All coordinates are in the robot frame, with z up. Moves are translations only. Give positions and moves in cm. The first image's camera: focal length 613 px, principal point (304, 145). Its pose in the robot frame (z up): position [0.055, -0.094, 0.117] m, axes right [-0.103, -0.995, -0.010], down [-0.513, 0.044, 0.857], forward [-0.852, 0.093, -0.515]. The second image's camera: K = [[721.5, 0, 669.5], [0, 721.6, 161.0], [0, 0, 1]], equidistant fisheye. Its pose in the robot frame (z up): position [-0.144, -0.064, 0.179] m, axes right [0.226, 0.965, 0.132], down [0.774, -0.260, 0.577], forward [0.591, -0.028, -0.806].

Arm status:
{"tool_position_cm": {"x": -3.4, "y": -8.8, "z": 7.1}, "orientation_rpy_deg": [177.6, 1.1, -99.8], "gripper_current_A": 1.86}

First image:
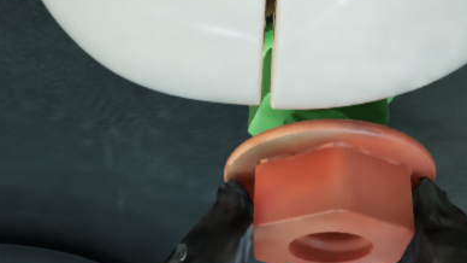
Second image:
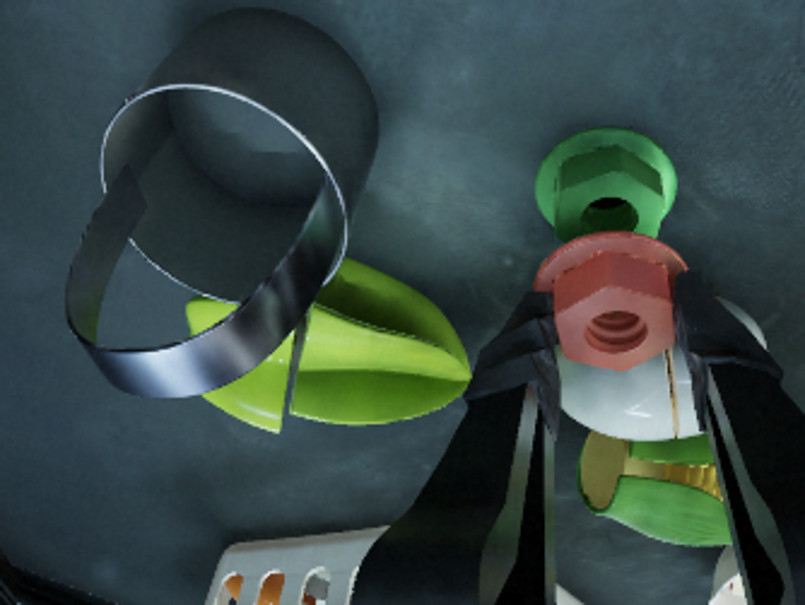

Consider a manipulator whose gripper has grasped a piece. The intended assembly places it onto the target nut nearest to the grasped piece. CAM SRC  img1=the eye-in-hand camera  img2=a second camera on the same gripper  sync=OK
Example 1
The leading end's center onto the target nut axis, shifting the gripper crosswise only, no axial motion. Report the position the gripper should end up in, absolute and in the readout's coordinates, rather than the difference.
{"x": -4.2, "y": -8.5, "z": 7.1}
